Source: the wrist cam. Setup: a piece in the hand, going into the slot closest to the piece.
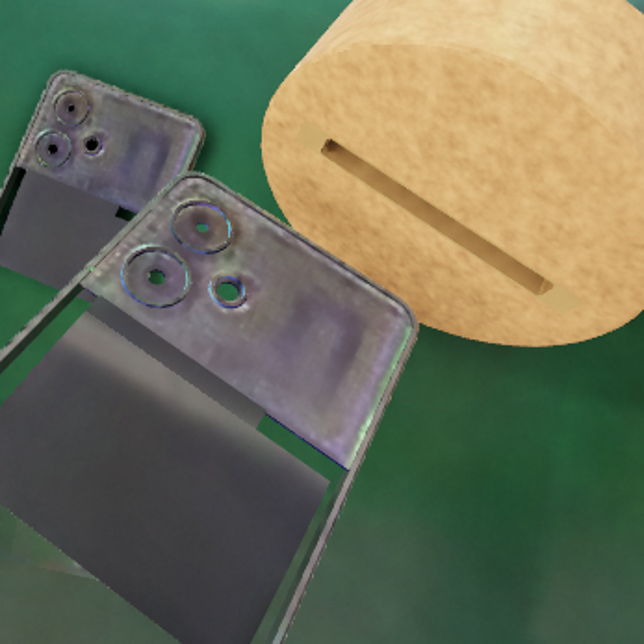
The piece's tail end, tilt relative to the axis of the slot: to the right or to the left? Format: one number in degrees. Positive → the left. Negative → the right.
-1
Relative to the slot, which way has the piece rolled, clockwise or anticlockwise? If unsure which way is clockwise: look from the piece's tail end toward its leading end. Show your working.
Across its leading end, its midline runs from (198, 175) to (409, 310)
Matched to the slot, that would run from (199, 172) to (407, 313)
So it's rolled about 2° anticlockwise
Final answer: Anticlockwise
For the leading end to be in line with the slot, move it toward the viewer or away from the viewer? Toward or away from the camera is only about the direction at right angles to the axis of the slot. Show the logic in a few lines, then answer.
Leading end at (301, 241), slot at (433, 216)
Gap along the axis ≈ 32.9 mm
Pushed straight in, it lands at (353, 164)
Its miss has a component of 5.1 px toward the viewer
Scale that way ≈ 2.17 px/mm
Offset = 5.1 / 2.17 = 2.4 mm
Final answer: Away
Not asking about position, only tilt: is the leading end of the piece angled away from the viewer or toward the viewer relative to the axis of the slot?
Away
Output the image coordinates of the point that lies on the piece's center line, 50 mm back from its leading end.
(206, 379)
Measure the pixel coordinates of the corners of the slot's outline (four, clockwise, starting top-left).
(328, 136), (556, 286), (538, 296), (319, 152)
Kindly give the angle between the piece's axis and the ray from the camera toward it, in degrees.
49 degrees
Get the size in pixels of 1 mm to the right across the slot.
3.5
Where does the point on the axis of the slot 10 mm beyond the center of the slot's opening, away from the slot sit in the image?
(420, 240)
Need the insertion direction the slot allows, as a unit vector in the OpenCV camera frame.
[0.53, -0.68, 0.50]
